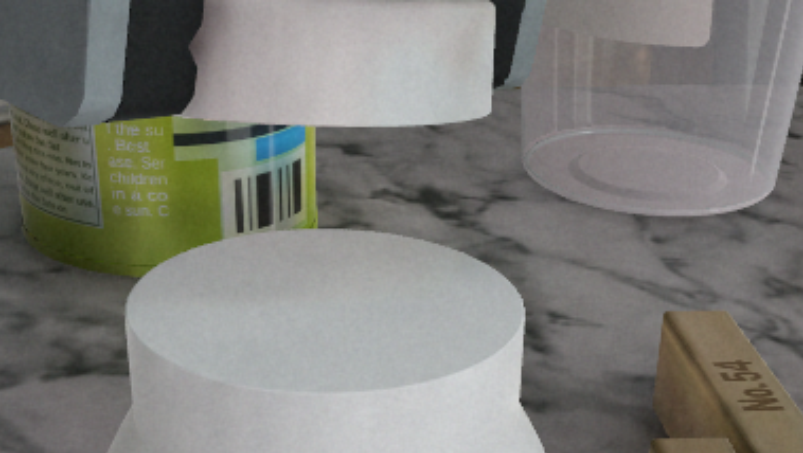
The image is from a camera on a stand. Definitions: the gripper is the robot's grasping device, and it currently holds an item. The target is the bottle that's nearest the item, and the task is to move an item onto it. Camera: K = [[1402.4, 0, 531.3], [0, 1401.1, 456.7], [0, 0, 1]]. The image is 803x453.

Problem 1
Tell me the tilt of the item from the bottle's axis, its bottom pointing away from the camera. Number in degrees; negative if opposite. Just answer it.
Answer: -10
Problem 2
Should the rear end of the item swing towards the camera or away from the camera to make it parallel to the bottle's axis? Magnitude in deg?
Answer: 10 degrees towards
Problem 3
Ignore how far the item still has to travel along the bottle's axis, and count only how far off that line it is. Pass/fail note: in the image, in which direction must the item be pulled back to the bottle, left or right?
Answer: Right
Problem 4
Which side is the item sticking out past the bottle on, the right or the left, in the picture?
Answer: left
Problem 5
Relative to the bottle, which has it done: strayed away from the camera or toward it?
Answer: away
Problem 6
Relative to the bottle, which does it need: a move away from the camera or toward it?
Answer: toward
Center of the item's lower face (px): (298, 101)
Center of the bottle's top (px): (328, 300)
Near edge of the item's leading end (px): (298, 125)
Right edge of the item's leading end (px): (489, 109)
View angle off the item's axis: 84 degrees
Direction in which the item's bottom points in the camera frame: [-0.05, 0.94, 0.34]
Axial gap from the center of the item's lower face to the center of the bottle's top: 10.2 mm
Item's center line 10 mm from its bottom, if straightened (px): (296, 18)
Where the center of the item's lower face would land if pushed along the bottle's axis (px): (300, 182)
